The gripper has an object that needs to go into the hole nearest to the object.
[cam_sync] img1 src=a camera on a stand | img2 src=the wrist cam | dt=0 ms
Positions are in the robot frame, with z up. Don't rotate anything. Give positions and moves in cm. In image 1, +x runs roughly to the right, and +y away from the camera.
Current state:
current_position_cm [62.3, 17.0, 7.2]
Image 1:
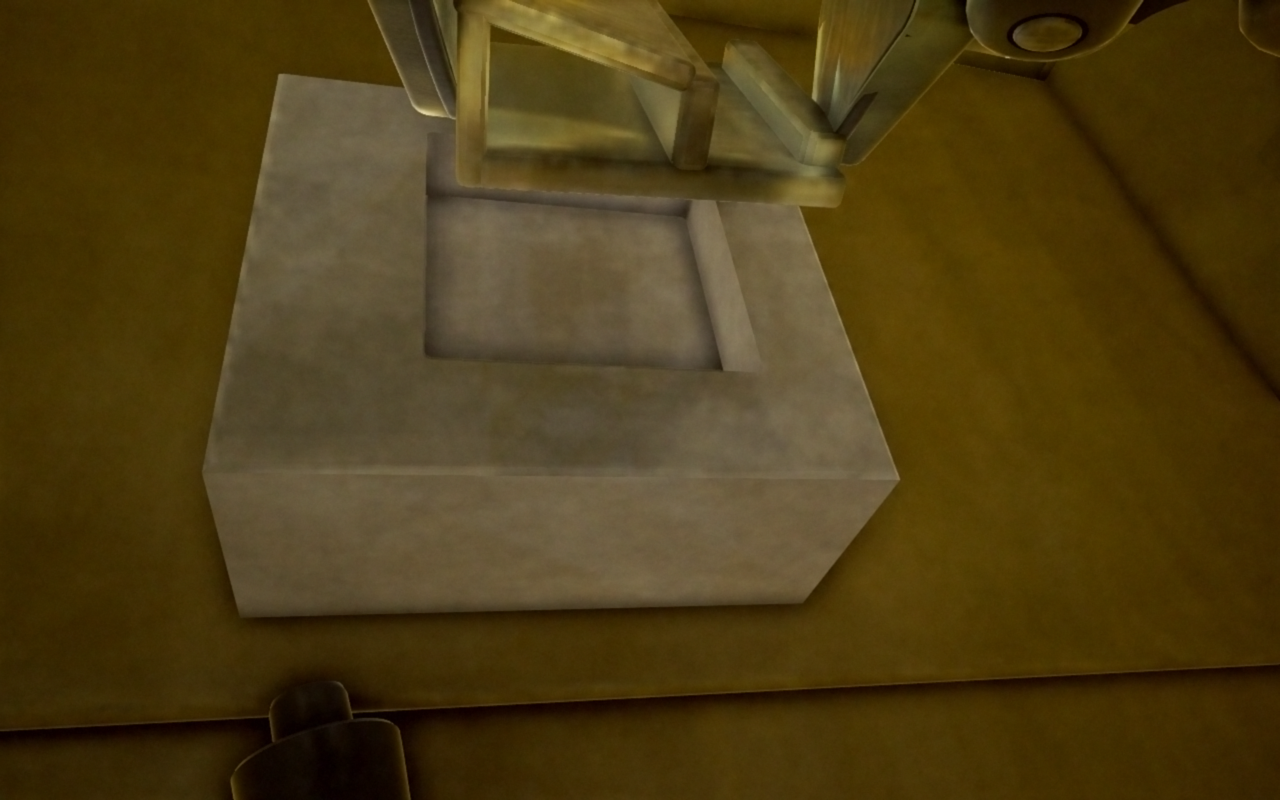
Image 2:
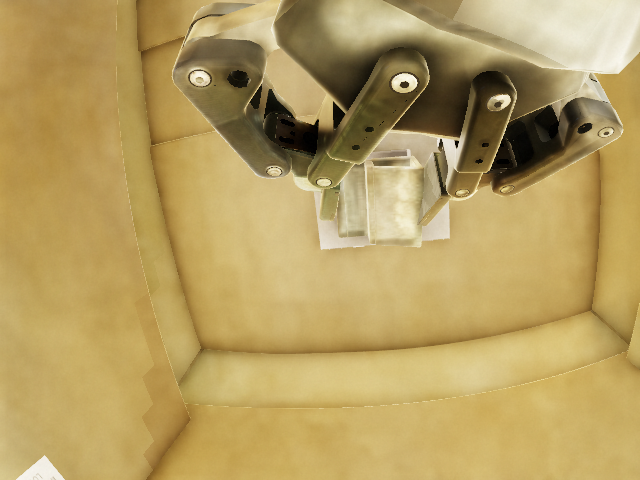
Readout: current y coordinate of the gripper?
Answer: 17.0

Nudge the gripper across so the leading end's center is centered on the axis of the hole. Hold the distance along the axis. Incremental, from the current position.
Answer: [-0.2, -0.1, 0.0]
